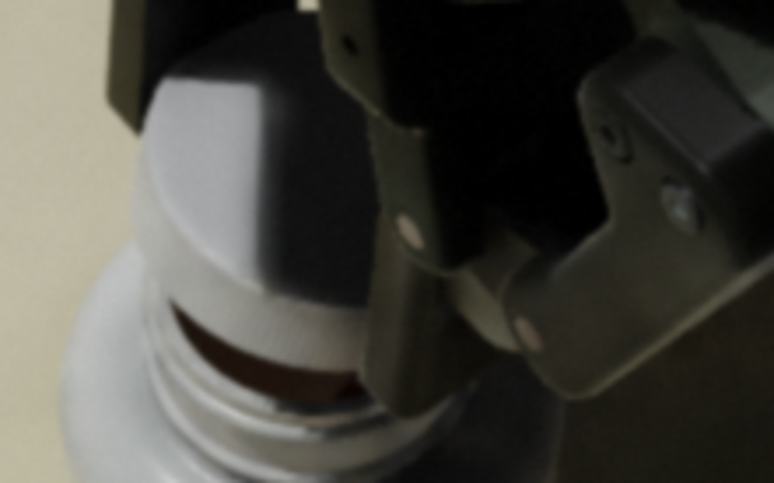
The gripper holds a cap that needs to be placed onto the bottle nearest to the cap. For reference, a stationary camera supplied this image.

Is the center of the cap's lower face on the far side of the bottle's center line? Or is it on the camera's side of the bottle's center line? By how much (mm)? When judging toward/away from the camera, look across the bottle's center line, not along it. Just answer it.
0.2 mm to the far side

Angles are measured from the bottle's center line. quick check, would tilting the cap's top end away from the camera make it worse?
yes

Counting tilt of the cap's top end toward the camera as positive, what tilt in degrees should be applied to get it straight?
8°

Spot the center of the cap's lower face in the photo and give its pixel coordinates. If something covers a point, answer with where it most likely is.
[314, 218]

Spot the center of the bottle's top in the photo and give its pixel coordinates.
[312, 273]

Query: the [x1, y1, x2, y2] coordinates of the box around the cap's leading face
[128, 68, 499, 372]

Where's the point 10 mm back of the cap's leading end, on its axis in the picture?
[332, 162]

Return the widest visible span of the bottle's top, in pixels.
322

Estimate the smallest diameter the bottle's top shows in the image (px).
279

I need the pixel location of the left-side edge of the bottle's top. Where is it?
[150, 271]

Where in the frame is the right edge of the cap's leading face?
[500, 241]

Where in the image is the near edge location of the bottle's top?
[311, 416]

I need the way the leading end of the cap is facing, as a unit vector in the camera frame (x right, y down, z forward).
[-0.20, 0.58, 0.79]

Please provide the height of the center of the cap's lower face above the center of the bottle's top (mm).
11.6

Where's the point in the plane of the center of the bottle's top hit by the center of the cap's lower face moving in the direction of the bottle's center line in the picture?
[314, 271]

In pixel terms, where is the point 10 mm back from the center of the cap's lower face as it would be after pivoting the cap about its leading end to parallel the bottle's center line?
[315, 171]

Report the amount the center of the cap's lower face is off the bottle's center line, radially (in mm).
0.3
